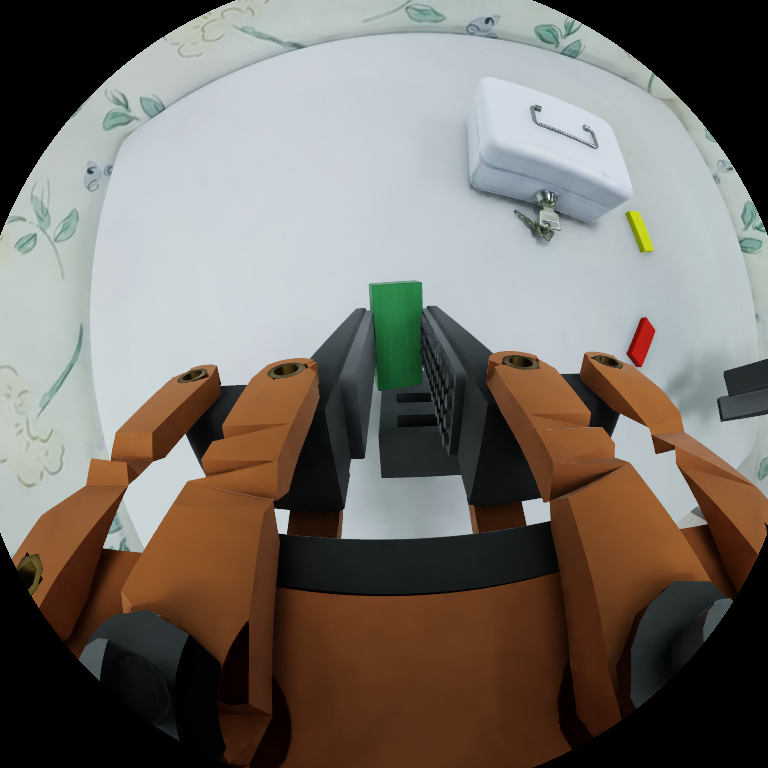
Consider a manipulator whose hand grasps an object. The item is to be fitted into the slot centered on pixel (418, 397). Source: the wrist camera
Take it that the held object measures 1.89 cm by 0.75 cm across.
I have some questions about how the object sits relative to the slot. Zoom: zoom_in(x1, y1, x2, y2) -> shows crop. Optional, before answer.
zoom_in(290, 230, 490, 430)
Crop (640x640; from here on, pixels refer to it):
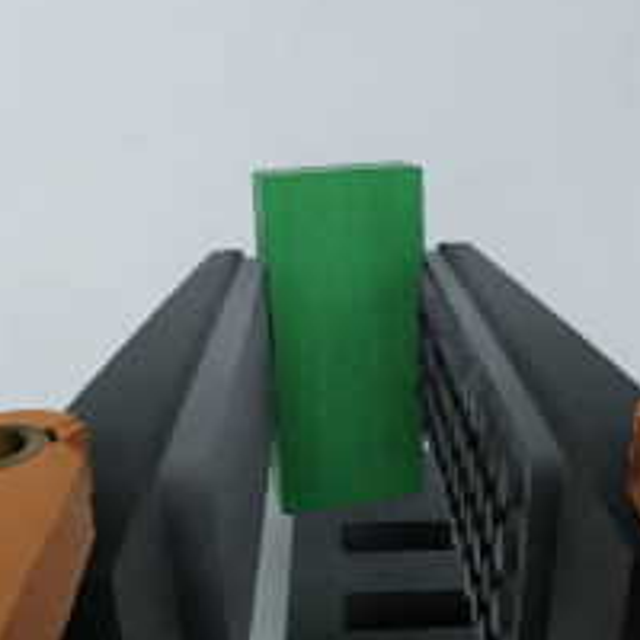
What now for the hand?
Roll the object 15° clockwise, as seen from its rear end. Move the object 9 mm right and 4 mm farther from the camera. Then guide it straight in.
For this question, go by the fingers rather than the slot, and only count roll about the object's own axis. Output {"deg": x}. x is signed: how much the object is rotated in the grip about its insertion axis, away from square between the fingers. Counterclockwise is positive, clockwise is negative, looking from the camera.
{"deg": 14}
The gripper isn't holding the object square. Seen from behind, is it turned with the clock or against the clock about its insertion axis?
It's turned against the clock.
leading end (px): [347, 493]
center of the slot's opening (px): [411, 535]
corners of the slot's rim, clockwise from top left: [341, 523], [475, 519], [484, 548], [342, 553]
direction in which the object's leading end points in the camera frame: [0.05, 0.88, 0.46]
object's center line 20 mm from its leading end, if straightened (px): [344, 349]
